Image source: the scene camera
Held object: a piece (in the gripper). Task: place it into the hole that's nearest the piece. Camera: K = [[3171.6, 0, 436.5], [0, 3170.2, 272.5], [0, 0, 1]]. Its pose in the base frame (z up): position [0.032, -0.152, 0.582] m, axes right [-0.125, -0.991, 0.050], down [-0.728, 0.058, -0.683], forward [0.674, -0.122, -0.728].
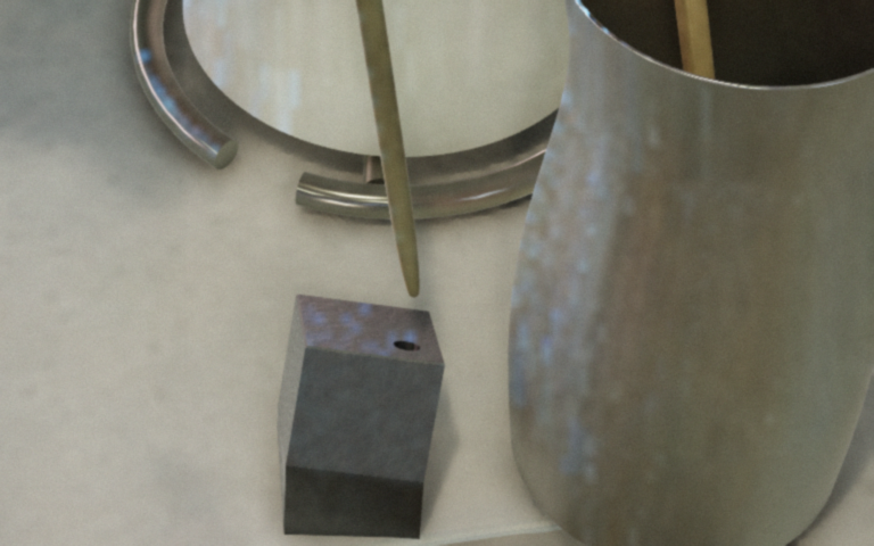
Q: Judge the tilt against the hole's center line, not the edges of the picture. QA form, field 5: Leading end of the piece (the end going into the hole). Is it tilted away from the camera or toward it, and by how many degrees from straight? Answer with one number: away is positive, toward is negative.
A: 19°
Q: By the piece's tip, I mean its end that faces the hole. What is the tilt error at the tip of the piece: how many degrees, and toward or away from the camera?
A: 19° away from the camera
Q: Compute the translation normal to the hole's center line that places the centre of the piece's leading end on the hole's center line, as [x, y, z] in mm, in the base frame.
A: [0.2, -0.3, -0.2]
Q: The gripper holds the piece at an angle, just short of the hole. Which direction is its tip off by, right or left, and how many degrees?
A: Right, 15 degrees
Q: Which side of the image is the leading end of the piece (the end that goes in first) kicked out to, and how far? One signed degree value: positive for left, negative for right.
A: -15°
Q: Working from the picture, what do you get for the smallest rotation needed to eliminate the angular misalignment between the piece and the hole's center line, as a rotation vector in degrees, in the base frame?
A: [18, 15, -6]
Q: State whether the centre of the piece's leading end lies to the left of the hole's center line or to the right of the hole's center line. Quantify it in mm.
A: Left, 0.3 mm
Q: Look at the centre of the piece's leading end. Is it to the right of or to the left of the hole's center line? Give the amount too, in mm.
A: Left, 0.3 mm
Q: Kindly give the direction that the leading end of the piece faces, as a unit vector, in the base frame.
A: [-0.23, -0.14, -0.96]
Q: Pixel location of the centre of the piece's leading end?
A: [414, 295]
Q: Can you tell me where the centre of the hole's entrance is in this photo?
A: [406, 345]
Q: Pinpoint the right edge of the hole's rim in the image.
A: [420, 348]
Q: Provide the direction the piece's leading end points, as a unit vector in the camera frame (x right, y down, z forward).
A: [0.12, 0.82, 0.56]
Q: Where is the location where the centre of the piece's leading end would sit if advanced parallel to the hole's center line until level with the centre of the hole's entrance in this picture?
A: [405, 346]
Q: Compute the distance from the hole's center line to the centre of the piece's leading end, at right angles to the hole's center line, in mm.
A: 0.4 mm
